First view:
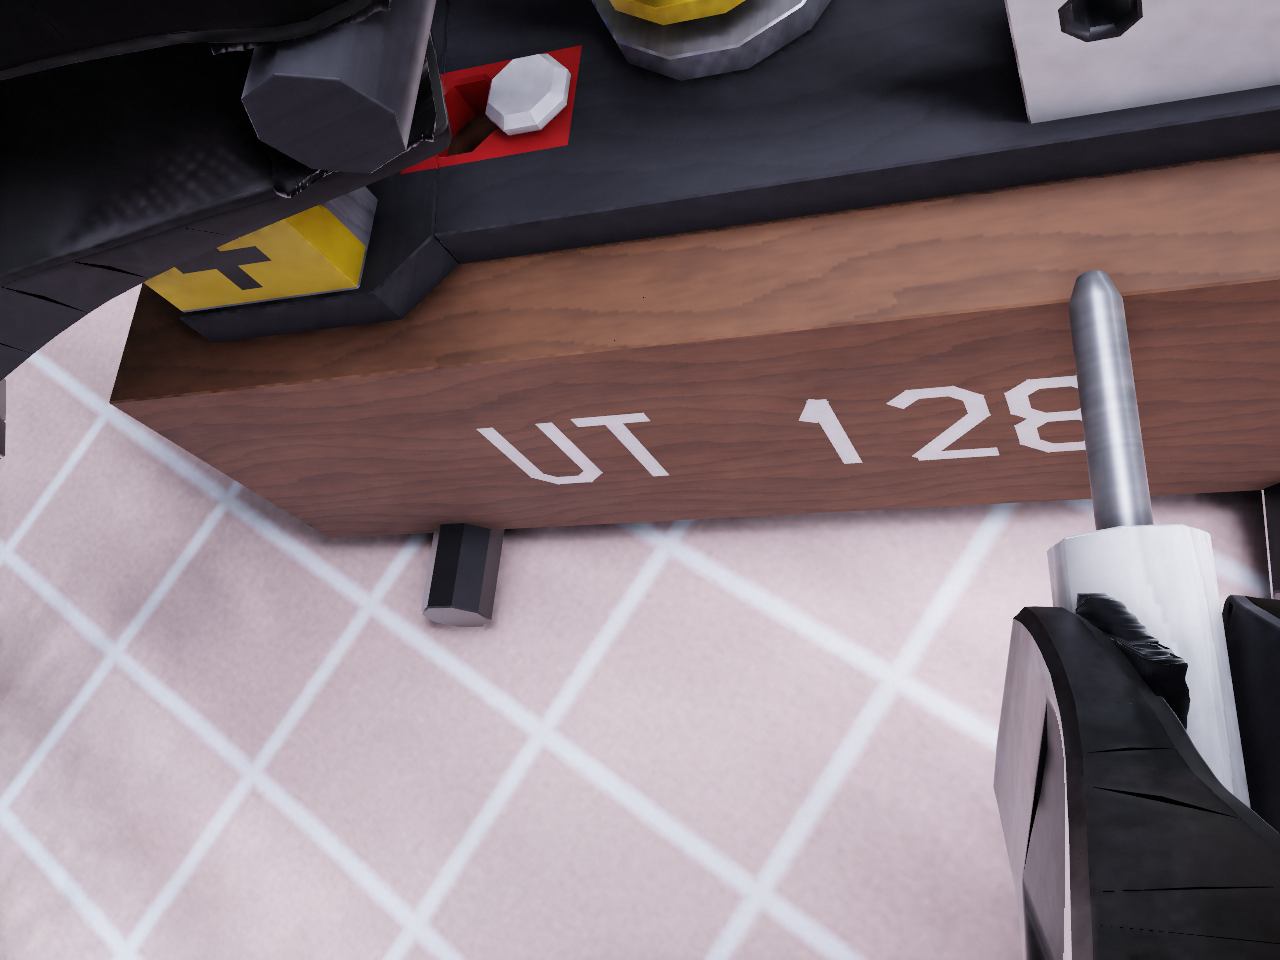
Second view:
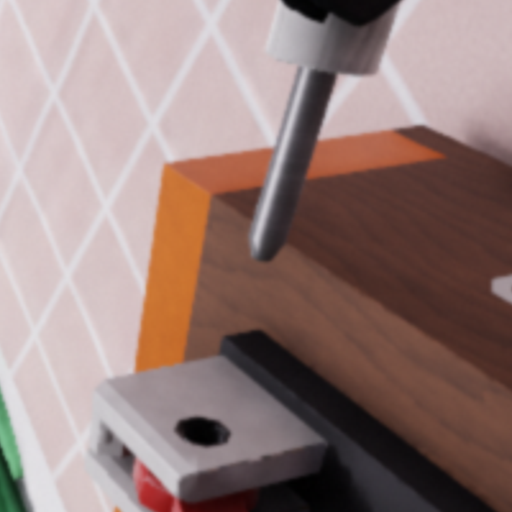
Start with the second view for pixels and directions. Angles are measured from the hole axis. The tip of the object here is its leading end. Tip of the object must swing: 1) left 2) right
2
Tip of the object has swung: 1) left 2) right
1
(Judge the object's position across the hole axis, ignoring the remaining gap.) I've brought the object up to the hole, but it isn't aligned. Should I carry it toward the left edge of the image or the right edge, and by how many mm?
The left edge, 3.3 mm
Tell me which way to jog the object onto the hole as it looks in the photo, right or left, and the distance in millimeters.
Left, 3.3 millimeters
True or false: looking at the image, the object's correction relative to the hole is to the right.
False
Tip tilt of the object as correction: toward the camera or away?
As correction, the tip should be tilted 9.5° away from the camera.
